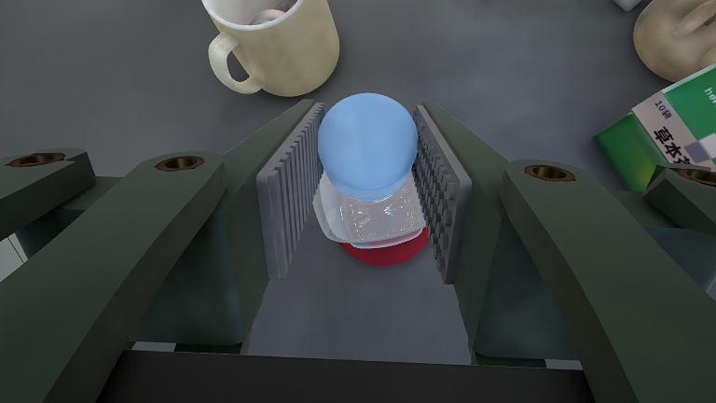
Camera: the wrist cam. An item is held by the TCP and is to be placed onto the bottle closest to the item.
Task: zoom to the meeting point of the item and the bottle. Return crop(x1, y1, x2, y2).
crop(280, 130, 440, 290)
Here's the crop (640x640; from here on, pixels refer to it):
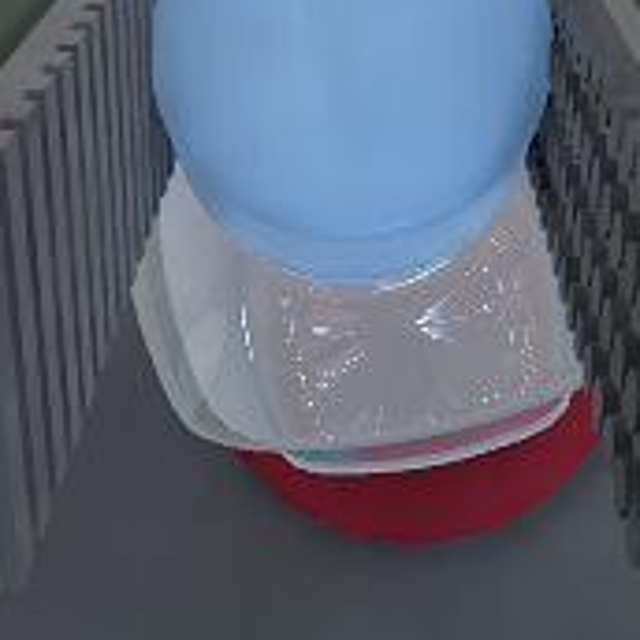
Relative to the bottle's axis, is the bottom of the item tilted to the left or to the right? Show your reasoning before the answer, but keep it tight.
Bottom at (350, 110)
10 mm back along its center line: (350, 75)
If it were straight, that would be at (341, 75)
The difference has a component of 8.7 px to the right
At about 12.29 px/mm, that's 8.7 / 12.29 = 0.7 mm
Its top leans asin(0.7 / 10) = 4° that way, so its bottom points to the left
=> left
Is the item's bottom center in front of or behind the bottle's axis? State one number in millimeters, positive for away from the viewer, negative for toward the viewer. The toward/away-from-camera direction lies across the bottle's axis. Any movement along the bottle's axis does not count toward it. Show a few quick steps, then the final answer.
Bottom at (350, 110), bottle at (355, 133)
Gap along the axis ≈ 13.9 mm
Pushed straight on, it lands at (361, 151)
Its miss has a component of 18.8 px toward the viewer
Scale that way ≈ 9.78 px/mm
Offset = 18.8 / 9.78 = 1.9 mm
=> -1.9
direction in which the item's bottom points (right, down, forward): [0.03, 0.16, 0.99]
